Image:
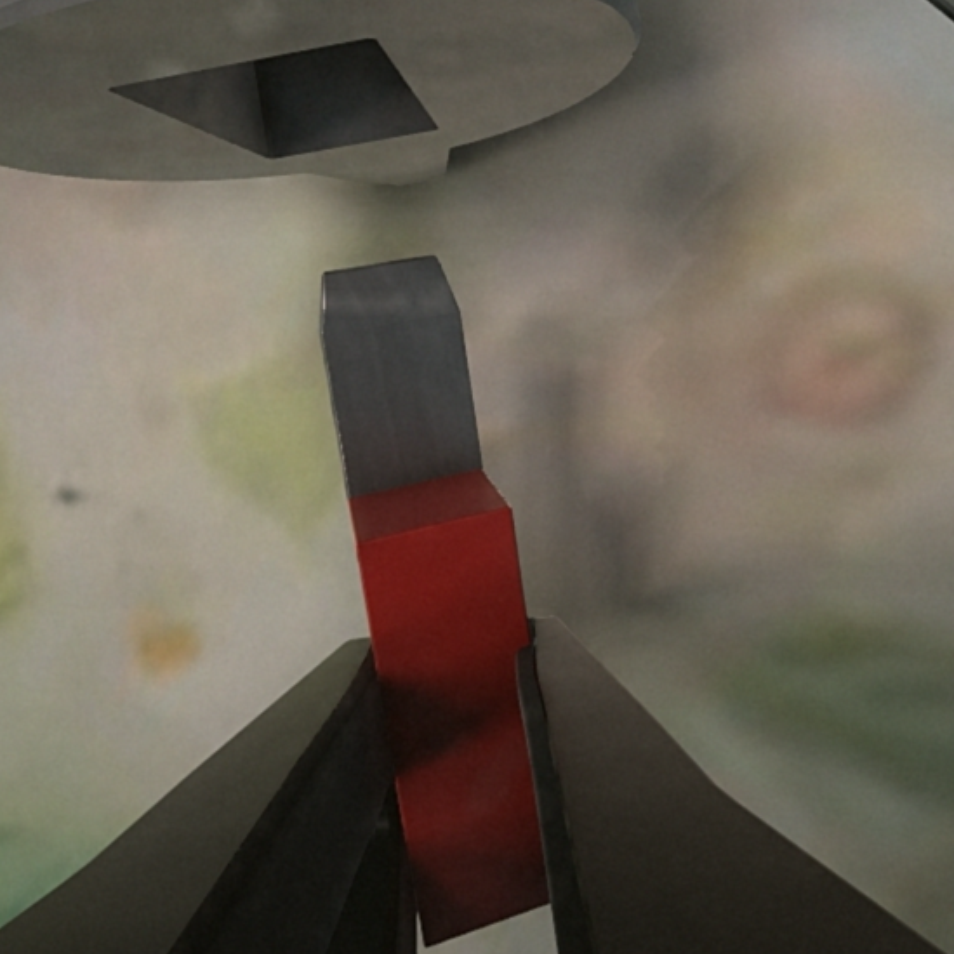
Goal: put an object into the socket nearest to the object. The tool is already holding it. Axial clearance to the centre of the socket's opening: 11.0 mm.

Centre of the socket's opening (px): [309, 113]
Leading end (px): [379, 263]
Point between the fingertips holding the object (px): [461, 701]
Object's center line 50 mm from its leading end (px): [463, 790]
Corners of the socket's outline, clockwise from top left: [103, 88], [374, 36], [439, 129], [270, 159]
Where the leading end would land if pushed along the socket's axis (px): [359, 136]
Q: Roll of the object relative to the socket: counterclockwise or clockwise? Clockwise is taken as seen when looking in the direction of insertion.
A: Clockwise
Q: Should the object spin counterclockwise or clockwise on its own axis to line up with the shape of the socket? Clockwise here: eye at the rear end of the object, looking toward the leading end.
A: Counterclockwise
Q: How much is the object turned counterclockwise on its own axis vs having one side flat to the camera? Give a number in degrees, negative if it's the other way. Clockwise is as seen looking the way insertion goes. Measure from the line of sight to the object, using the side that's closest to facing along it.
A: -6
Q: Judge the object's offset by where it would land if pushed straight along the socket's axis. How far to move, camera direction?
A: 9 mm toward the camera.
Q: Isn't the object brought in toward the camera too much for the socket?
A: No
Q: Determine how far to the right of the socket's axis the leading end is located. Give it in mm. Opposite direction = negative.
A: 4
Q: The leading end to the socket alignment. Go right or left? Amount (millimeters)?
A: Left, 4 mm
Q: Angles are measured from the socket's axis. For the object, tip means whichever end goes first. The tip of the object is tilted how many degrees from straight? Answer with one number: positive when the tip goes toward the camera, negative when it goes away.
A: +7°
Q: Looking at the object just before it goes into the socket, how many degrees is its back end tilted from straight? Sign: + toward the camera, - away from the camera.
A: -7°
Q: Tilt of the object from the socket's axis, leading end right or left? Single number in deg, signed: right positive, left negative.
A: 0
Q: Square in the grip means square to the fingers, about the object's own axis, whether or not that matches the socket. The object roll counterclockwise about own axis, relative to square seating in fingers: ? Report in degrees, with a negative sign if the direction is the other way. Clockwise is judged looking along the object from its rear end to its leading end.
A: -13
